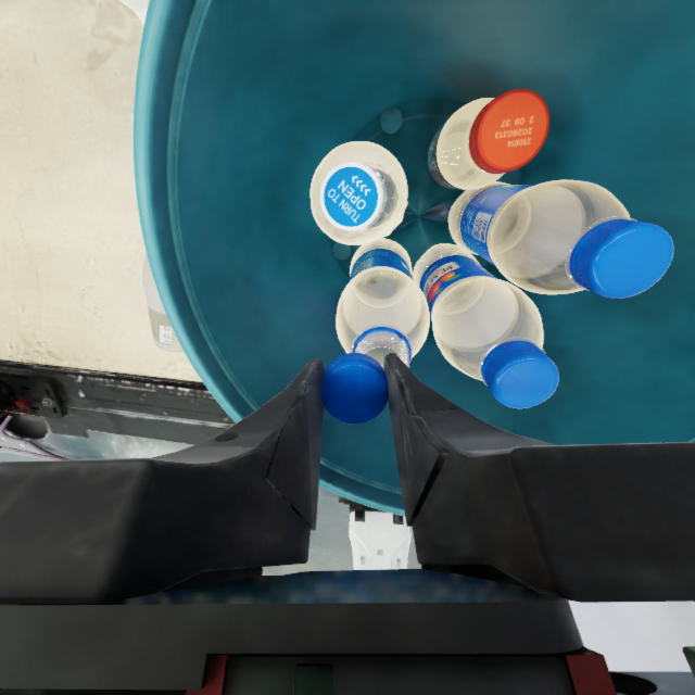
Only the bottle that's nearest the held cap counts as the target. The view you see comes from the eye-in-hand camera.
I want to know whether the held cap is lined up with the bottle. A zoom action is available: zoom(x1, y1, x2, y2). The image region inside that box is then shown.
zoom(290, 310, 450, 470)
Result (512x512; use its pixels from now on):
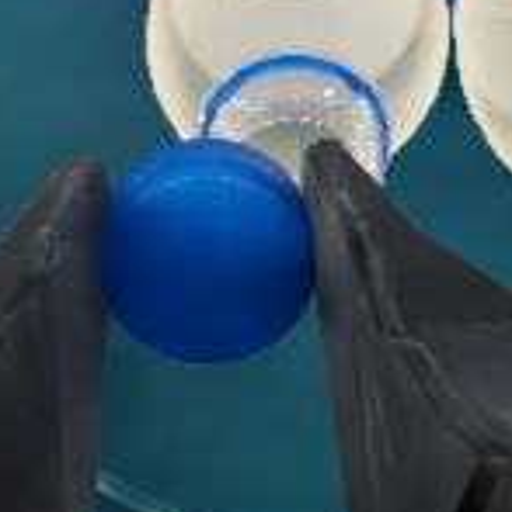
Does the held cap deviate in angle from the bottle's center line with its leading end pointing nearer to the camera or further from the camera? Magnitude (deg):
Further, 14 deg
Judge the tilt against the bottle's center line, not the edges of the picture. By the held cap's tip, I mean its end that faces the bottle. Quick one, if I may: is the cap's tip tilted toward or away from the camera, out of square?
Away
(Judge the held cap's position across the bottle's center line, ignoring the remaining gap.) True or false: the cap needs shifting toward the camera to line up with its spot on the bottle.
True
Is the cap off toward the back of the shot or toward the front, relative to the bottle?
Toward the back
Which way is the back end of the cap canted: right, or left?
It's canted right.
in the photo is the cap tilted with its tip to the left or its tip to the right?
left
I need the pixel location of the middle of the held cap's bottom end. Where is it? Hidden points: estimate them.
x=207, y=237
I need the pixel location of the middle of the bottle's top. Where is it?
x=294, y=185
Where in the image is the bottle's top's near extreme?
x=300, y=112
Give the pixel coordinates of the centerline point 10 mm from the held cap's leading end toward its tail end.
x=207, y=262
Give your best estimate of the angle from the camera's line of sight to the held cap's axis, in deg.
19 deg
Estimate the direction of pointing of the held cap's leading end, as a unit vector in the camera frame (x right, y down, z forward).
[0.02, -0.22, 0.98]
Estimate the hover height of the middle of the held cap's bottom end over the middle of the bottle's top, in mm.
9.5 mm
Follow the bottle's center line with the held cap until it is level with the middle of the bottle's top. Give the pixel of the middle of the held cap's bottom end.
x=212, y=203
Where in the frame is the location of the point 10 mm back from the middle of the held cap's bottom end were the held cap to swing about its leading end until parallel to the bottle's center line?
x=202, y=277
